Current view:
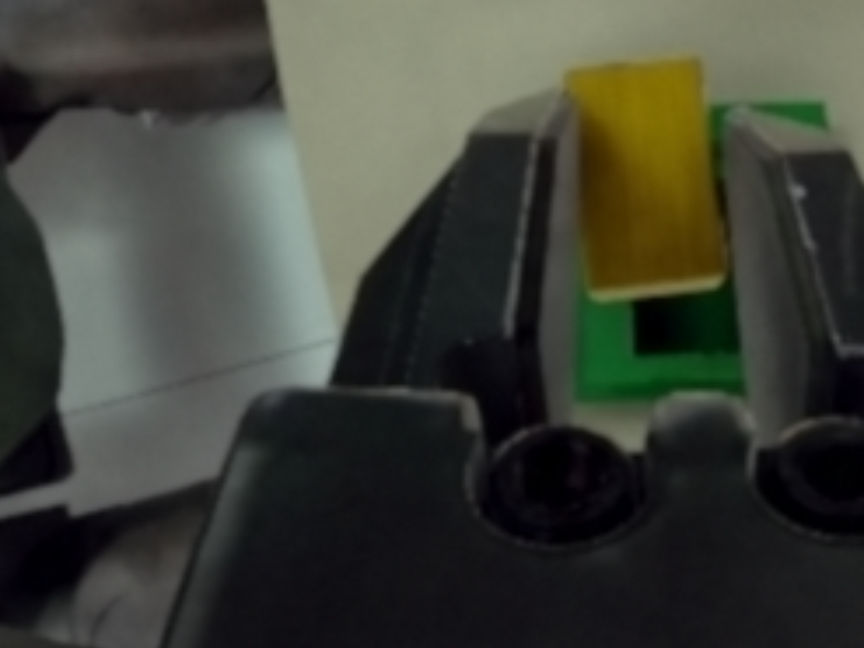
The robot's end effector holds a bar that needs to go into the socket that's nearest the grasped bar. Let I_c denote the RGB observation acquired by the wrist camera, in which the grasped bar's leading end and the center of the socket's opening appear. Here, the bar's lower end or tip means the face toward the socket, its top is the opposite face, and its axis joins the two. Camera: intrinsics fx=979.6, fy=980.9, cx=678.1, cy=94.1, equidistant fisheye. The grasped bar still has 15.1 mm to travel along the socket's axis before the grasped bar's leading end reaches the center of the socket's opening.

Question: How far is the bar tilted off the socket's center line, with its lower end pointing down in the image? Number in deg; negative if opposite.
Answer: +1
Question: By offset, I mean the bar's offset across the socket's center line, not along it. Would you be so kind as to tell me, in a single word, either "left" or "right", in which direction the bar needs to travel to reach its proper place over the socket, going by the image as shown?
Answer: right
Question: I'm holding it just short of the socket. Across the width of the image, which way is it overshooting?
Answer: To the left.
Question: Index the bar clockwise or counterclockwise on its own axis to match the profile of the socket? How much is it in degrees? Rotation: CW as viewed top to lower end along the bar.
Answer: 5 deg clockwise
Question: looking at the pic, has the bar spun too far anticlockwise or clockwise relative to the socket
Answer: anticlockwise
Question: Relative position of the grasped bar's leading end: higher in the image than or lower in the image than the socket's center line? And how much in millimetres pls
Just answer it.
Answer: 6.8 mm higher
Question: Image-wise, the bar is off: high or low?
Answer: High
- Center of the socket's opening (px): [688, 257]
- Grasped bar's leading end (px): [644, 191]
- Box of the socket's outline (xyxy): [623, 158, 755, 357]
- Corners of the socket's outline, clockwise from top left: [623, 162], [746, 158], [755, 353], [628, 357]
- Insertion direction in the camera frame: [-0.02, 0.26, 0.97]
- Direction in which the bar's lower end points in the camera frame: [-0.03, 0.27, 0.96]
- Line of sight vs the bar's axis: 10 deg
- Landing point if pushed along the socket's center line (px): [646, 209]
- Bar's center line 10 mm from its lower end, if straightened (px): [643, 178]
